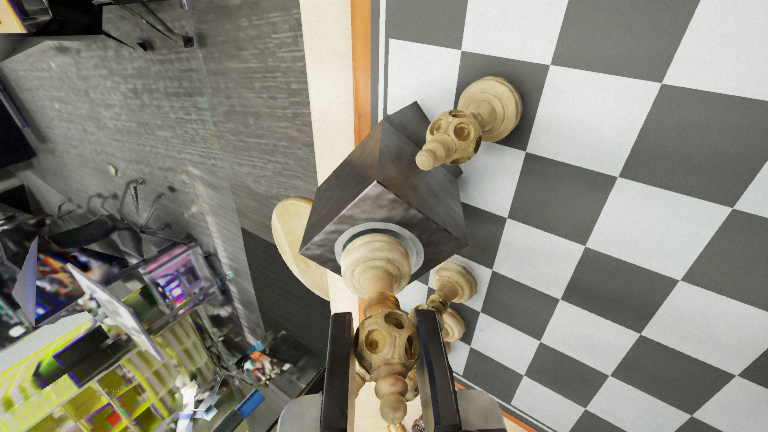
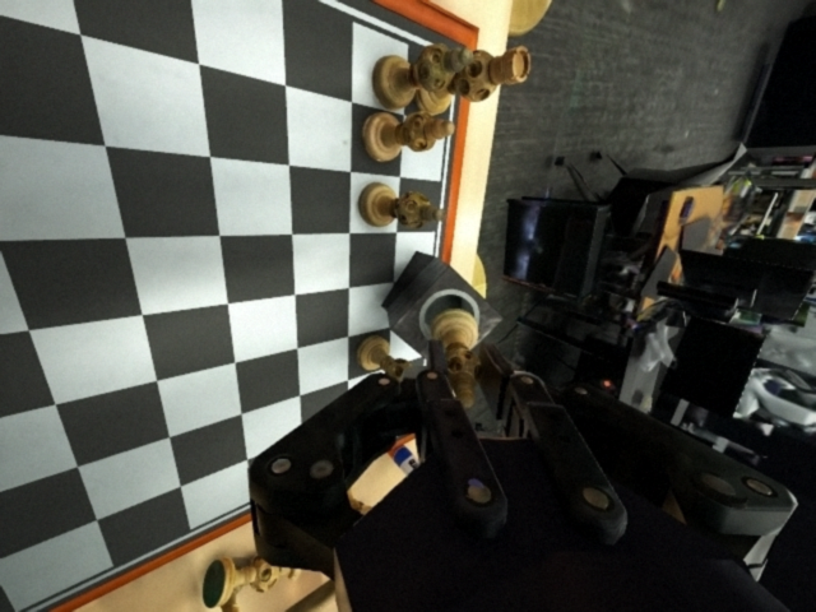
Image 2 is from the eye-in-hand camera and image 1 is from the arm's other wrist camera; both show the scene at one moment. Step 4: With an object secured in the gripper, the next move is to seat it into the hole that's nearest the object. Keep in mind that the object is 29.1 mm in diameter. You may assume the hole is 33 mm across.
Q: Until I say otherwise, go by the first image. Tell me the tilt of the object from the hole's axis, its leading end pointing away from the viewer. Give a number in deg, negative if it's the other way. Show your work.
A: If it were straight, the object would be seen about 49° from end-on
It's seen about 39° from end-on
Its tail end leans 49 - 39 = 10° toward the viewer, so its leading end points away from the viewer
Answer: 10
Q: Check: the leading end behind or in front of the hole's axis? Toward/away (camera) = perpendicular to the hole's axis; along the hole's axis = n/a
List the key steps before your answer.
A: The first image: leading end at (375, 259), hole at (379, 254)
The second image: leading end at (453, 328), hole at (449, 319)
Let g be the gap along the axis, d the offset away from the first image's camera, and s the offset to the right in the first image
s ≈ -1.6 mm
In the first image it looks 2.0 mm out along the axis: 0.74 g + 0.67 d = 2.0
In the second image it looks 6.1 mm out along the axis: 0.37 g - 0.68 d - 0.64 s = 6.1
Solving: g = 6.3 mm, d = -4.0 mm
Answer: In front
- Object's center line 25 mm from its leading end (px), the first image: (379, 302)
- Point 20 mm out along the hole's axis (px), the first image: (376, 291)
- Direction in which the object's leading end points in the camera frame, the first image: [-0.09, -0.53, 0.84]
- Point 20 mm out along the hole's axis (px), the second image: (457, 329)
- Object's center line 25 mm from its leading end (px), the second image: (457, 349)
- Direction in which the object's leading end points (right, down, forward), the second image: [0.04, -0.41, 0.91]
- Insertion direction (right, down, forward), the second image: [-0.10, -0.26, 0.96]
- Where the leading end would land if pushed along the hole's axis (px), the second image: (451, 325)
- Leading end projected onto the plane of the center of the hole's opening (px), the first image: (375, 248)
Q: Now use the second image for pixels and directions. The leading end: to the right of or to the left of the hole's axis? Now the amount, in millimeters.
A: 1.2 mm right
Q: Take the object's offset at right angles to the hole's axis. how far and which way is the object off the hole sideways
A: 1.2 mm right
